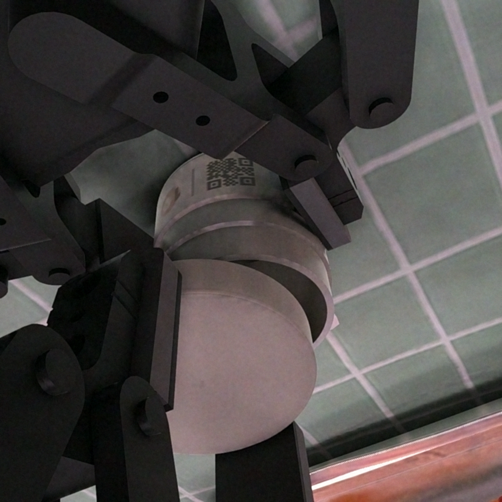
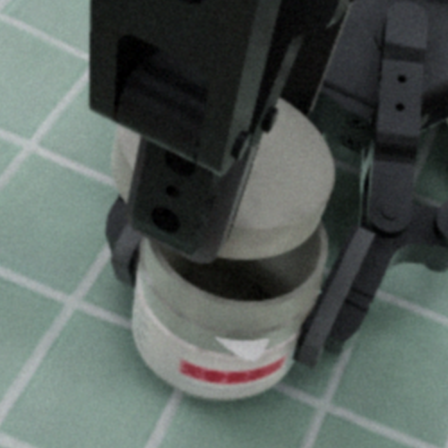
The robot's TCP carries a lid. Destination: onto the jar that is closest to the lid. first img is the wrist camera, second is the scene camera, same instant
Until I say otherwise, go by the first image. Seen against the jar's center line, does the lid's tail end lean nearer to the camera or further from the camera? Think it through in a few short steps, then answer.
If it were straight, the lid would be seen about 51° from end-on
It's seen about 45° from end-on
Its tail end leans 51 - 45 = 6° nearer to the camera, so its leading end points further from the camera
So: nearer
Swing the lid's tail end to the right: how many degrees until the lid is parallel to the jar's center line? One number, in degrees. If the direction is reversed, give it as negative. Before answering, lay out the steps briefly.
Leading end at (200, 347)
10 mm back along its center line: (199, 379)
If it were straight, that would be at (200, 382)
The difference has a component of 0.4 px to the left
At about 4.44 px/mm, that's 0.4 / 4.44 = 0.1 mm
Its tail end leans asin(0.1 / 10) = 1° that way, so its leading end points to the right
So: +1
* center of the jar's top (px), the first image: (244, 320)
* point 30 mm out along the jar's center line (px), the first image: (252, 427)
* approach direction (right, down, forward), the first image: [-0.07, -0.67, 0.74]
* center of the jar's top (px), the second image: (239, 233)
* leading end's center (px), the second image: (220, 179)
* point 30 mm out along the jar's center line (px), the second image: (260, 147)
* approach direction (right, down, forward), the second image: [-0.25, 0.52, 0.82]
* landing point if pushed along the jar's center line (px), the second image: (215, 202)
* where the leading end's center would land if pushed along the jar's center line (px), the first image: (200, 320)
